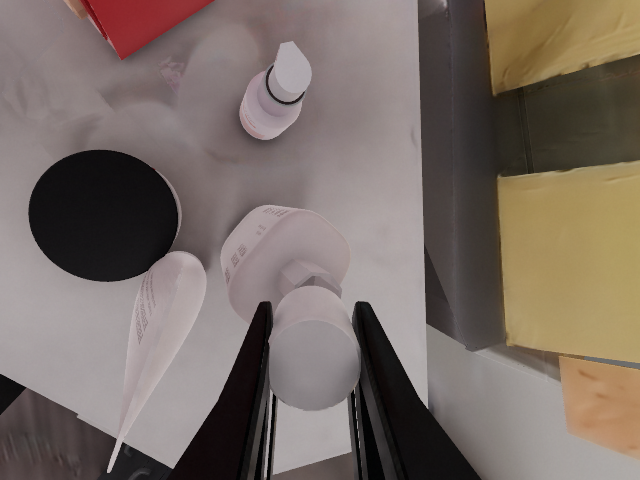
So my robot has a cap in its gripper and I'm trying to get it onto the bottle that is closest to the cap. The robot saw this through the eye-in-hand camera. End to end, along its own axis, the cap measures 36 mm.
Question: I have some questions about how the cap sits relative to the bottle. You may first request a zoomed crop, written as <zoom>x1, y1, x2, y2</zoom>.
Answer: <zoom>220, 220, 430, 430</zoom>
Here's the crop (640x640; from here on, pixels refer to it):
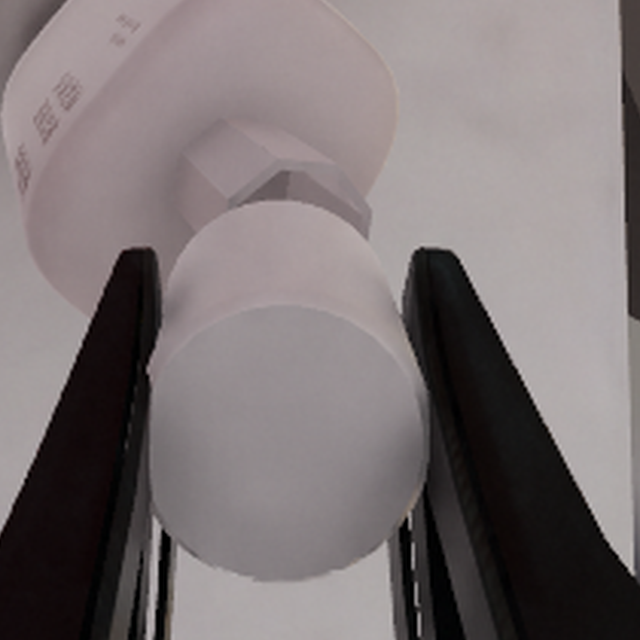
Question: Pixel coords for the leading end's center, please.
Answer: (278, 312)
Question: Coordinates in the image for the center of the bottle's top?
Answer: (297, 236)
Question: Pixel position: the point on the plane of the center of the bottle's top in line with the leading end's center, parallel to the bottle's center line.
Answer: (249, 277)
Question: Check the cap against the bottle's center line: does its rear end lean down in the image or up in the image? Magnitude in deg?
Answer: 3° up
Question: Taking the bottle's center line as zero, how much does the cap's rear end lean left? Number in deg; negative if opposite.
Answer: 15
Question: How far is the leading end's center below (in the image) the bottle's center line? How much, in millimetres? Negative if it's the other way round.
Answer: 5
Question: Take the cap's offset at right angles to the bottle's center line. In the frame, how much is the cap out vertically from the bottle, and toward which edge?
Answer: 5 mm, toward the bottom edge
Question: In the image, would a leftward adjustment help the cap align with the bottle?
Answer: No
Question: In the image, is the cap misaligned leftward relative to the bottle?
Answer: Yes
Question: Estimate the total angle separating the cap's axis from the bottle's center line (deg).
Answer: 16
